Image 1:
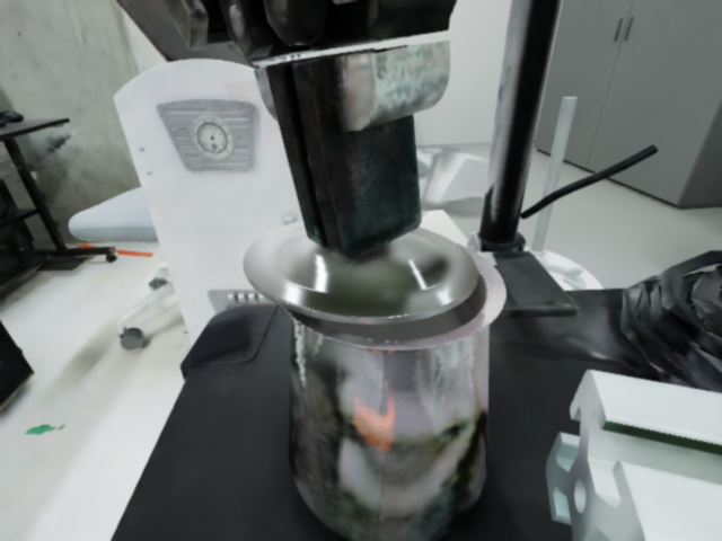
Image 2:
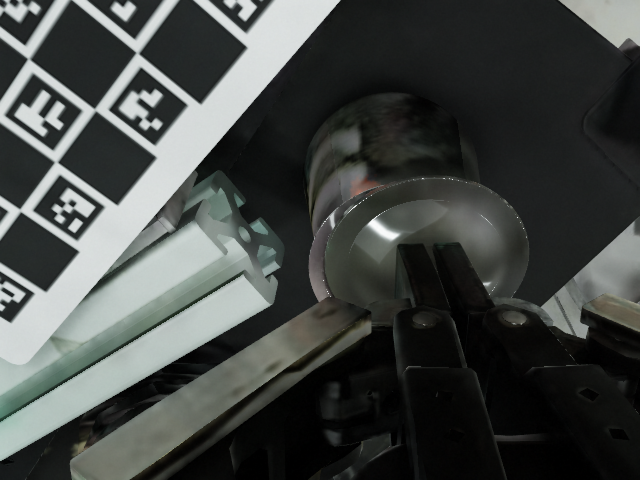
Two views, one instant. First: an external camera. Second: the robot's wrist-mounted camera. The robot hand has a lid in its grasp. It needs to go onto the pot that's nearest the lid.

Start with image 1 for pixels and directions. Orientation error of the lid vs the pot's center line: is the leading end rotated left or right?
left
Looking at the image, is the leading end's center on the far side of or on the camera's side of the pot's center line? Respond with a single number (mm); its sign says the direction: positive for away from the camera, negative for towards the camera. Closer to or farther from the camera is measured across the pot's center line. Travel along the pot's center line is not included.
0.7
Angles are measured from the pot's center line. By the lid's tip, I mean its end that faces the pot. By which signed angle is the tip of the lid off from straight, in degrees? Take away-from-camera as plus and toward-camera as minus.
-3°
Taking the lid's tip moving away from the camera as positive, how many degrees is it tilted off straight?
-3°
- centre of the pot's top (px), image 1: (389, 273)
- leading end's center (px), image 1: (360, 259)
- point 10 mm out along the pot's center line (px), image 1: (389, 236)
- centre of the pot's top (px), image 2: (404, 269)
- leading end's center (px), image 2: (425, 261)
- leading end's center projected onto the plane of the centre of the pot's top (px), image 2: (423, 254)
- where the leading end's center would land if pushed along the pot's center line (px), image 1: (361, 272)
